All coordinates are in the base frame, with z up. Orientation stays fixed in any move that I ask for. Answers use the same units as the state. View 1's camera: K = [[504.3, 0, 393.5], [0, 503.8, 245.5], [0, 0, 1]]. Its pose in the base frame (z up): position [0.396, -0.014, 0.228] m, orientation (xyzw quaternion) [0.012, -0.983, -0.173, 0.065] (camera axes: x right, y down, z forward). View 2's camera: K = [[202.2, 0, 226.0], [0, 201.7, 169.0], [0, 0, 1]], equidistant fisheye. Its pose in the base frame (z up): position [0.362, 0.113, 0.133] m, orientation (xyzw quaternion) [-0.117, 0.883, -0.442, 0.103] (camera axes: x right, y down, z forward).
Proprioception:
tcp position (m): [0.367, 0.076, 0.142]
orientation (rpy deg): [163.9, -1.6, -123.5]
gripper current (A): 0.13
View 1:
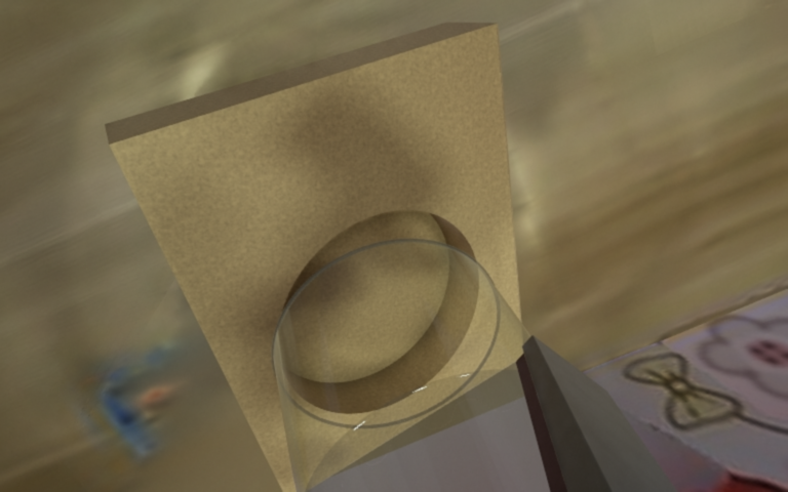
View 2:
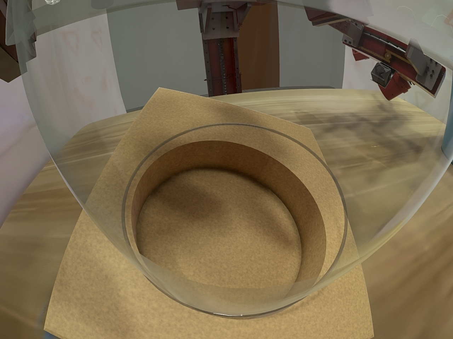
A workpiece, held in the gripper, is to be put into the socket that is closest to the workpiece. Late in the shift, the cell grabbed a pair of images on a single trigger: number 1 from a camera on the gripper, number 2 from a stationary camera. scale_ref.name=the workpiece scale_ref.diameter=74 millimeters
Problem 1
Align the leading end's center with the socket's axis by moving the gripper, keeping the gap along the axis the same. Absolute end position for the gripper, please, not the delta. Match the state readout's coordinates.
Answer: [0.363, 0.074, 0.140]
